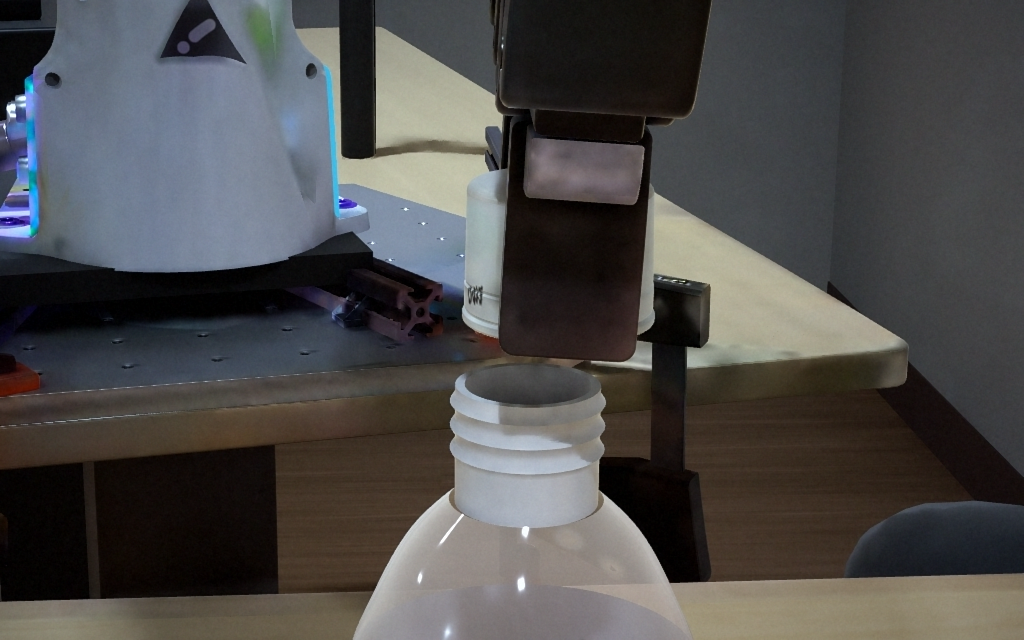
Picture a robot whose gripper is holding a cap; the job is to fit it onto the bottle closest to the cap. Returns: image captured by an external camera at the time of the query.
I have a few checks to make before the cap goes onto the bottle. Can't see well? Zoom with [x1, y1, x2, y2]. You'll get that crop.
[410, 220, 730, 540]
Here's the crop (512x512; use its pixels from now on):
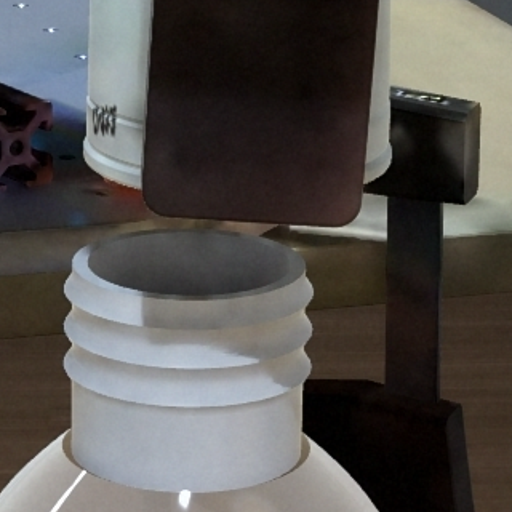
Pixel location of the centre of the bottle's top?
(189, 263)
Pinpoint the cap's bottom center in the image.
(237, 158)
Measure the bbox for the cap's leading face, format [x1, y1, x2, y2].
[83, 118, 390, 202]
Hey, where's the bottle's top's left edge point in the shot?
(71, 260)
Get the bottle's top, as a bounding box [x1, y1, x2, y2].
[71, 227, 306, 300]
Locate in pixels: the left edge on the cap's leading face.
(83, 156)
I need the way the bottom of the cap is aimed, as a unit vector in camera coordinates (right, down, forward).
[-0.01, 0.96, 0.27]
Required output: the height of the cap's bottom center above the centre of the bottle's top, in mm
12.9 mm
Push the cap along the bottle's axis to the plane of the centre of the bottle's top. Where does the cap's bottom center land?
(234, 275)
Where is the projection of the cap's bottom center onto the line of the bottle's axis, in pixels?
(191, 147)
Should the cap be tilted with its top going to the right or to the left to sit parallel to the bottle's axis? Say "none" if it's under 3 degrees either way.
none
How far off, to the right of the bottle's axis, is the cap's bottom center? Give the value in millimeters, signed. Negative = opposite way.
+4.9
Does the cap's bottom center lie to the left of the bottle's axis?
no
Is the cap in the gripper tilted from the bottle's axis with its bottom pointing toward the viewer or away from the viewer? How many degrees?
0 degrees
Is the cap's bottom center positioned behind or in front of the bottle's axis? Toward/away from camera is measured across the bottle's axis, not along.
in front
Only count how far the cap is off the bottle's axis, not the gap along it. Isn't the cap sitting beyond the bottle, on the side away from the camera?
No
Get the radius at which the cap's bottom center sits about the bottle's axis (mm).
6.3 mm
